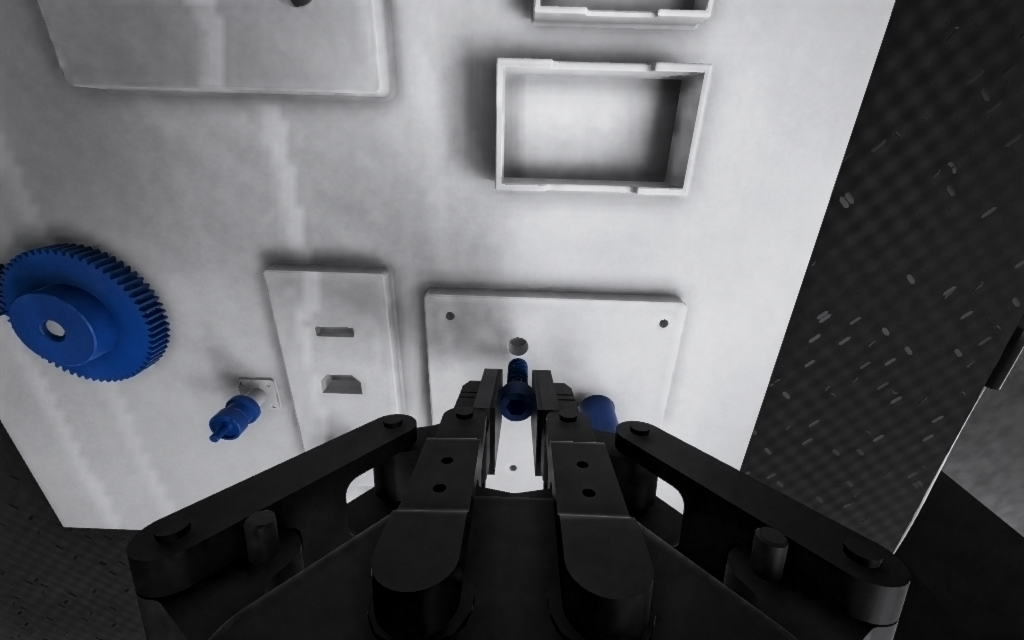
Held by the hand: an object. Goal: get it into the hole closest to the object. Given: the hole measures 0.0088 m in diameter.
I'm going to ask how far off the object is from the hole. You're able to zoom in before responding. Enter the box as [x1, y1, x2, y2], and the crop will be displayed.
[460, 310, 570, 420]
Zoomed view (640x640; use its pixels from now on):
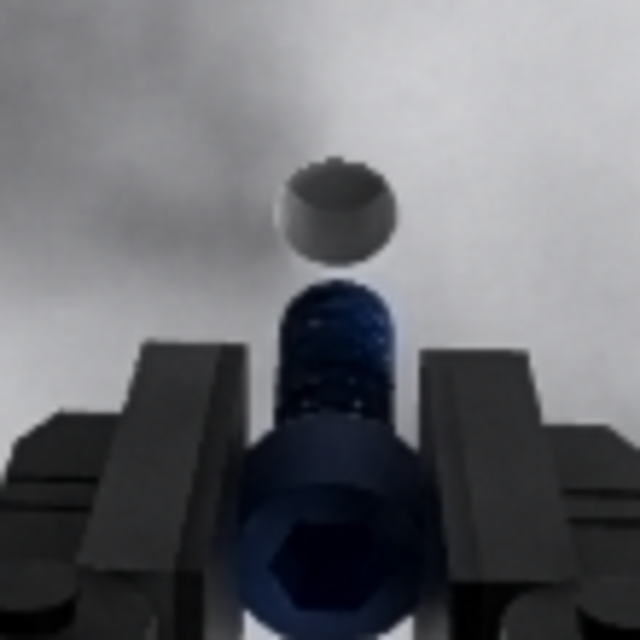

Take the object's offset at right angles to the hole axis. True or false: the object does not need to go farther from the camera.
True

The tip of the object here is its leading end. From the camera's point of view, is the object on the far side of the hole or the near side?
The far side

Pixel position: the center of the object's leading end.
(336, 327)

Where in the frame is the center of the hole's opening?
(336, 214)

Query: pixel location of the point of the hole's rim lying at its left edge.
(277, 213)

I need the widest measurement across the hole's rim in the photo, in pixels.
118

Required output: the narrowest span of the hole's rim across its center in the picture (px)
104

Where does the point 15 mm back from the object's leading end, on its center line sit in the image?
(333, 445)

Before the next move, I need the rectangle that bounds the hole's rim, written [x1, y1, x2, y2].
[277, 161, 395, 266]

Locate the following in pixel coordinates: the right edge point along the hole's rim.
(396, 215)

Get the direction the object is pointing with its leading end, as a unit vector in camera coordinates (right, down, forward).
[0.03, -0.43, 0.90]

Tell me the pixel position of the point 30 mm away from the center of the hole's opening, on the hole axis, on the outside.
(332, 435)

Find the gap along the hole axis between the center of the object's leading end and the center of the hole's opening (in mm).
9.0

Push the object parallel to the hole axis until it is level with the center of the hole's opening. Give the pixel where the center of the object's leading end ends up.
(337, 265)

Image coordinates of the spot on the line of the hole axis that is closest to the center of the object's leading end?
(335, 273)
